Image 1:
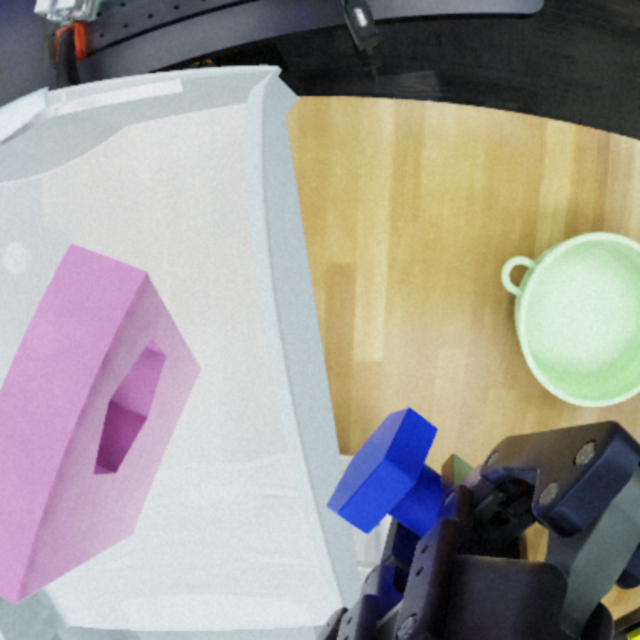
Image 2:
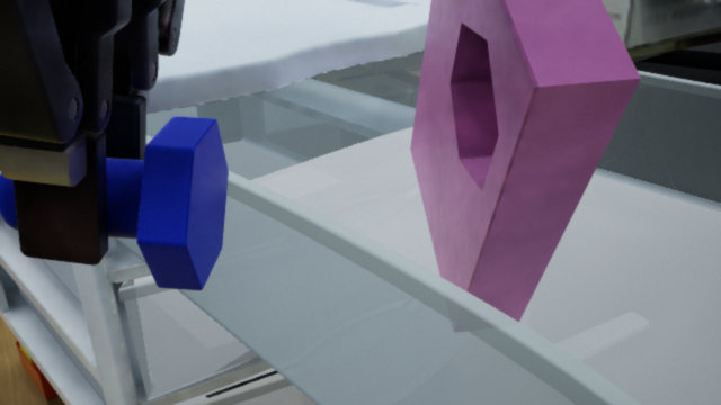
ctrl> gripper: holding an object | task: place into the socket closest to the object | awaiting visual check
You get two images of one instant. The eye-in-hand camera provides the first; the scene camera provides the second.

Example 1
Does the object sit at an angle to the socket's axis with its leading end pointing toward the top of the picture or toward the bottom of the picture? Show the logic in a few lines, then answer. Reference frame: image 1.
Leading end at [365, 459]
30 mm back along its center line: [430, 506]
If it were straight, that would be at [438, 491]
The difference has a component of 16.9 px toward the bottom of the picture
At about 2.73 px/mm, that's 16.9 / 2.73 = 6.2 mm
Its back end leans asin(6.2 / 30) = 12° that way, so its leading end points toward the top of the picture
Final answer: up
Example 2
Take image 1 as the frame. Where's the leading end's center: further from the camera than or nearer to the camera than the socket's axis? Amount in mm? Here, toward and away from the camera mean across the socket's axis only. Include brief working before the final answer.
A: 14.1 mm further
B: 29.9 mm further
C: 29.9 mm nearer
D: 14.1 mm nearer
Image 1: leading end at [365, 459], socket at [131, 410]
Image 2: leading end at [209, 203], socket at [471, 106]
Let g be the gap along the axis, d the offset away from image 1's camera, and s the offset downward in image 1
s ≈ -16.0 mm
In image 1 it looks 79.5 mm out along the axis: 0.96 g + 0.27 d + 0.01 s = 79.5
In image 2 it looks 21.4 mm across the axis (down is positive): 0.7 d - 0.72 s = 21.4
Solving: g = 79.0 mm, d = 14.1 mm
Final answer: A
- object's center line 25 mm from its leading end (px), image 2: [123, 198]
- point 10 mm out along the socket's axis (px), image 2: [438, 109]
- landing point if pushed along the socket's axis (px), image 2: [477, 178]
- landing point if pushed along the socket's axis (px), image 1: [160, 370]
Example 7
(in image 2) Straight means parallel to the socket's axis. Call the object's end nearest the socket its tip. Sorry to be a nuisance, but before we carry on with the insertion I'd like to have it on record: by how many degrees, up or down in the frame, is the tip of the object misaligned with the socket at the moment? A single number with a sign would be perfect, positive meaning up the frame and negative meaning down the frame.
-9°
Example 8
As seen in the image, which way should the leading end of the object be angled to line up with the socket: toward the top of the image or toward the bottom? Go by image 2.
top
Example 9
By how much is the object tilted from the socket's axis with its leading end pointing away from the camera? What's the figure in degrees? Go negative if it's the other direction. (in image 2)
-8
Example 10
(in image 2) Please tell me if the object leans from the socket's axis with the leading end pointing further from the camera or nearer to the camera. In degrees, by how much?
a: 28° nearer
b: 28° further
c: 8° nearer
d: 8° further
c
